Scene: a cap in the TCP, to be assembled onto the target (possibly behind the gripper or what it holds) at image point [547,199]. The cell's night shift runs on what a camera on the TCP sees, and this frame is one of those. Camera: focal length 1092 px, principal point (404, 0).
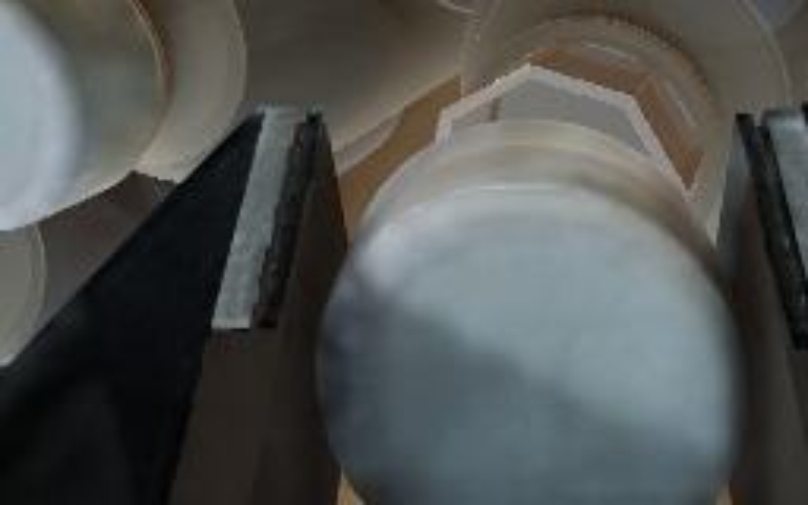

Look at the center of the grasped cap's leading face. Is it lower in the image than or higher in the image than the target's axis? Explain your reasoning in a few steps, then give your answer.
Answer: Leading end at (530, 296), target at (547, 199)
Gap along the axis ≈ 13.0 mm
Pushed straight on, it lands at (563, 245)
Its miss has a component of 43.3 px toward the bottom of the picture
Scale that way ≈ 9.77 px/mm
Offset = 43.3 / 9.77 = 4.4 mm
Final answer: Lower
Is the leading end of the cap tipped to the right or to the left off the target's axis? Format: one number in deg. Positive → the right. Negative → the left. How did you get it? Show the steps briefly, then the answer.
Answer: Leading end at (530, 296)
10 mm back along its center line: (529, 348)
If it were straight, that would be at (498, 346)
The difference has a component of 29.8 px to the right
At about 12.54 px/mm, that's 29.8 / 12.54 = 2.4 mm
Its rear end leans asin(2.4 / 10) = 14° that way, so its leading end points to the left
Final answer: -14
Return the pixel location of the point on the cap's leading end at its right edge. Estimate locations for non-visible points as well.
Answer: (722, 307)
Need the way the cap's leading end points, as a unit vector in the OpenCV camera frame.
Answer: [0.13, -0.14, 0.98]
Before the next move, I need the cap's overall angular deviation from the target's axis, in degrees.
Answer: 14°
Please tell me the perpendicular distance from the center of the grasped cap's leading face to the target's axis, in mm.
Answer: 4.8 mm
